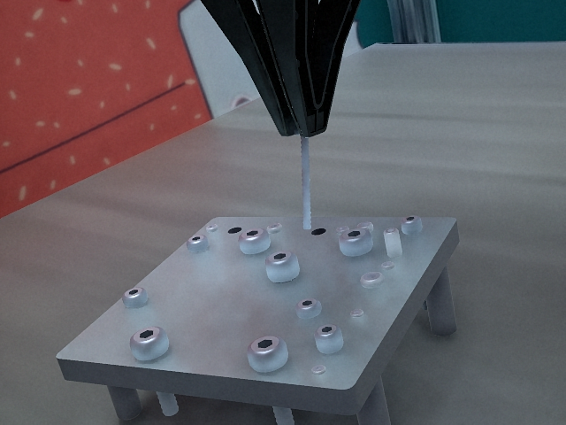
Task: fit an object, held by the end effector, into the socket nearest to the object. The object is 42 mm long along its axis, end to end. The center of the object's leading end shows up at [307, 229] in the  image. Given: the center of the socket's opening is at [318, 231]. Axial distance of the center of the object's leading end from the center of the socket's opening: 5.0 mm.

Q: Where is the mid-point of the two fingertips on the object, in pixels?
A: [303, 128]
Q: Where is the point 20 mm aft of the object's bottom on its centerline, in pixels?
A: [305, 178]
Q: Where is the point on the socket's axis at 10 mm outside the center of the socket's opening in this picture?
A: [313, 209]
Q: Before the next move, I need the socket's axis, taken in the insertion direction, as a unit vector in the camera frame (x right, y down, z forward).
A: [0.21, 0.90, 0.37]
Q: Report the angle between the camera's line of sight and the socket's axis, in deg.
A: 66.3
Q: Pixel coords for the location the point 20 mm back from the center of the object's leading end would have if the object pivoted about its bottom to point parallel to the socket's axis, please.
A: [296, 182]
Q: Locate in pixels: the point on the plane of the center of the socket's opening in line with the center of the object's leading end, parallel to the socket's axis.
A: [309, 240]
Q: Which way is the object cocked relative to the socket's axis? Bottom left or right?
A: left
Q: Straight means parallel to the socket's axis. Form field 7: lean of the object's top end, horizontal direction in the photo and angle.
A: Right, 10.9°
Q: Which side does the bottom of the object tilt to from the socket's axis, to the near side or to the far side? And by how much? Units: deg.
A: 14.5° to the near side
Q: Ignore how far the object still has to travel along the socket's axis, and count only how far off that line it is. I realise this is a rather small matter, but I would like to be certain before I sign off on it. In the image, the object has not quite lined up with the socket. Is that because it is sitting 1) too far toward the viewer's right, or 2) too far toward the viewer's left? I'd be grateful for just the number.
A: 2
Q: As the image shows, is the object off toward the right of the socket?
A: No
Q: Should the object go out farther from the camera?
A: Yes
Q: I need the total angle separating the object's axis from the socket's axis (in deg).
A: 18.1
